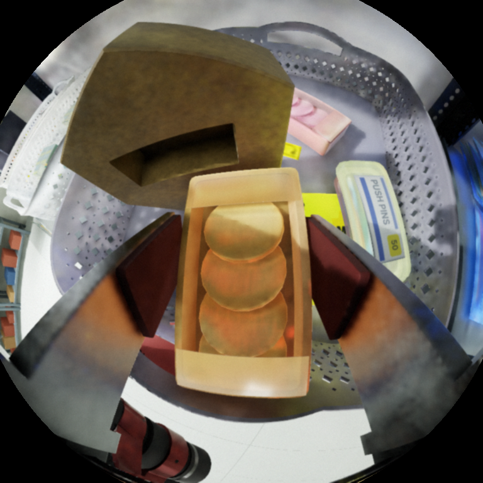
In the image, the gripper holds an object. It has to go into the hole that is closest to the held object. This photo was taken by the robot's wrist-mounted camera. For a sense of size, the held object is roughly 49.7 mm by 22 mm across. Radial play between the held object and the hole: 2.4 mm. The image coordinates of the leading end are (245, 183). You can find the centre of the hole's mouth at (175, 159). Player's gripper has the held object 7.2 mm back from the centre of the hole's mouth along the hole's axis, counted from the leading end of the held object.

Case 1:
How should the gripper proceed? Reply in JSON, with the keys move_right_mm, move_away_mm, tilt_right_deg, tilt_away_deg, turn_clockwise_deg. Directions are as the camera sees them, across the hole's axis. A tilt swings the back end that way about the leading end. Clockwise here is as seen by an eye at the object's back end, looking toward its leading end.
{"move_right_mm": -30.9, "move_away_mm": -16.0, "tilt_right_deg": 9, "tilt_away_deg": 7, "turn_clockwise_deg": 4}

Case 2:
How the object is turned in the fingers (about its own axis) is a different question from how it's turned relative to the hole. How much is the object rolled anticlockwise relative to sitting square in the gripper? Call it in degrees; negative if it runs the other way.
10
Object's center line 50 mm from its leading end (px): (244, 289)
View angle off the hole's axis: 52 degrees
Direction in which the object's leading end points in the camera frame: [0.01, -0.95, 0.32]
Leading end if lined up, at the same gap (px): (175, 172)
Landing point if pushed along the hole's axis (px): (243, 171)
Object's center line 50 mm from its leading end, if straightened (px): (261, 287)
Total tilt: 11 degrees
